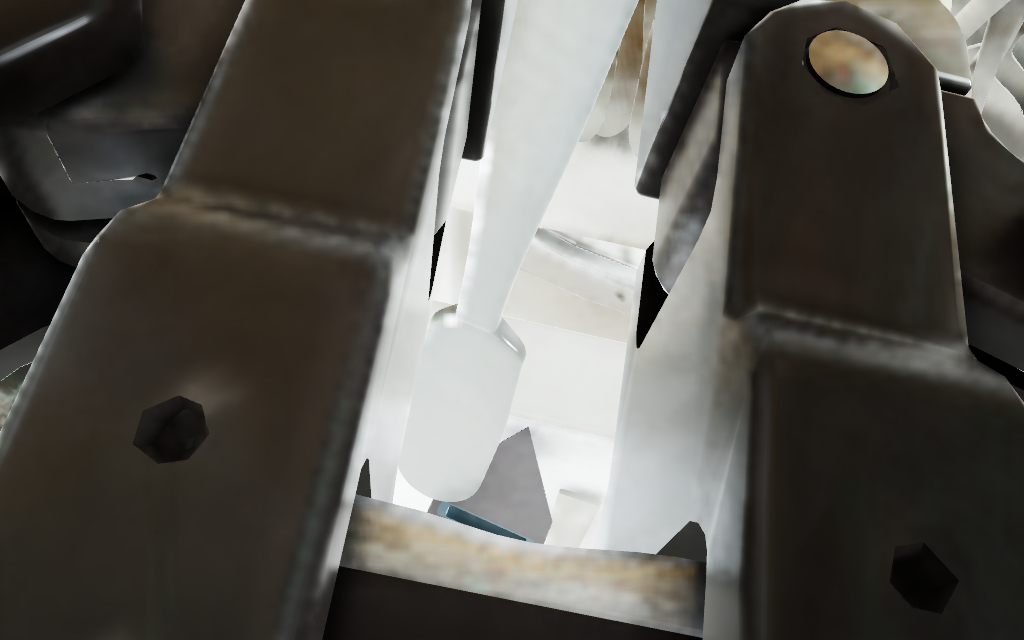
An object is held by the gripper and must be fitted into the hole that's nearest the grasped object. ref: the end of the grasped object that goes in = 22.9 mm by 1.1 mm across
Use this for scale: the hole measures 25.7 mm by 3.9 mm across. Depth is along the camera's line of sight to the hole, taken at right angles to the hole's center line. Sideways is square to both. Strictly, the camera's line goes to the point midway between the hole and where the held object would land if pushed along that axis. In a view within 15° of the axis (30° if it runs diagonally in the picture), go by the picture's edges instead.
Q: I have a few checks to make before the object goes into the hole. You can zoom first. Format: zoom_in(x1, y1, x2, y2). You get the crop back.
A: zoom_in(270, 320, 590, 640)
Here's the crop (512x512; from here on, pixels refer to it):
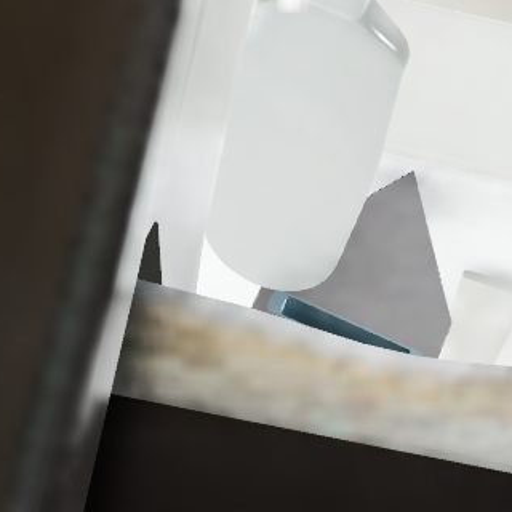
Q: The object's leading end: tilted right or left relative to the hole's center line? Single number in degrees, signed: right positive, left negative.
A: 0
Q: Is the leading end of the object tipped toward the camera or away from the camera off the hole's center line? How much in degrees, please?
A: toward, 1 deg
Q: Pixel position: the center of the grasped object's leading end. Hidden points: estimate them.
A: (255, 281)
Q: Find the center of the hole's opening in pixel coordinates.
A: (345, 332)
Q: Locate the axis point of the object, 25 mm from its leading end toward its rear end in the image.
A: (271, 231)
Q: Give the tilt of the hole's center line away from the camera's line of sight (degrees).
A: 18 deg
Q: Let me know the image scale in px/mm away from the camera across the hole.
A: 5.2
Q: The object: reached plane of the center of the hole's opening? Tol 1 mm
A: no
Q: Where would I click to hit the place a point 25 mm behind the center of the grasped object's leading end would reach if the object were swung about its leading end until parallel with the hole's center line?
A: (270, 233)
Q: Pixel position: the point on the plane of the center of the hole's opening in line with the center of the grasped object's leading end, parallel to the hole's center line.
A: (246, 312)
